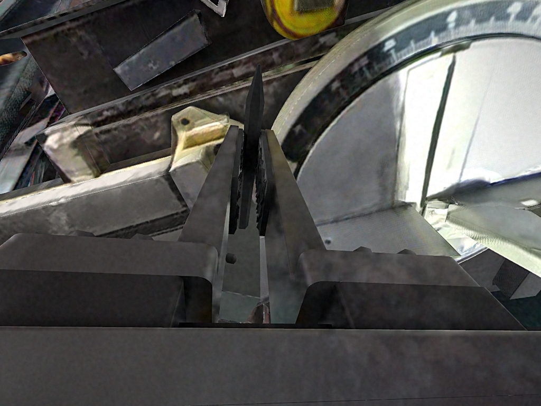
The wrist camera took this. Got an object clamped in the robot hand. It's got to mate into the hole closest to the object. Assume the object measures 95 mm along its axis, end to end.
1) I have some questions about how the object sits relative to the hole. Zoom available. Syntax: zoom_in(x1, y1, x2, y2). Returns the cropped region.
zoom_in(210, 180, 310, 280)
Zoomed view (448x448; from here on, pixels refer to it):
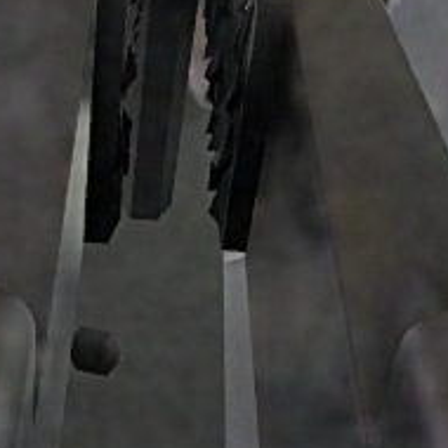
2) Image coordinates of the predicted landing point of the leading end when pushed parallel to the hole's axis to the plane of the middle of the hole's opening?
(81, 337)
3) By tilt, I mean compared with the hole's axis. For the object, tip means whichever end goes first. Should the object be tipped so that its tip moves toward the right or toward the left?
Its tip should move toward the left.
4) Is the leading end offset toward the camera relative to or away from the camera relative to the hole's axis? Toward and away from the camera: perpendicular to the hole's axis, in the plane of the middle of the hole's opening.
Away
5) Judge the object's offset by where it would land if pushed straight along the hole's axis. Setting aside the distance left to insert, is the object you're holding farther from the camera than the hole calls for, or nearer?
Farther
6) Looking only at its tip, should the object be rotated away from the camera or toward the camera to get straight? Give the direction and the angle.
Toward the camera, 11°
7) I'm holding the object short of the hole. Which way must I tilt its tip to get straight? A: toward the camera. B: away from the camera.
A
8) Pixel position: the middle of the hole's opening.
(93, 350)
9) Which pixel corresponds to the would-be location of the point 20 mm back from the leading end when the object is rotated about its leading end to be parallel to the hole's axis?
(192, 101)
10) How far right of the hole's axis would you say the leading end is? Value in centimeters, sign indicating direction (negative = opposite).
-0.3
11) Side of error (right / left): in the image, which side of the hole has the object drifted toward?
Left
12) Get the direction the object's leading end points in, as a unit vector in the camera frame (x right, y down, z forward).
[-0.15, 0.70, 0.69]
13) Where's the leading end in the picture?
(144, 203)
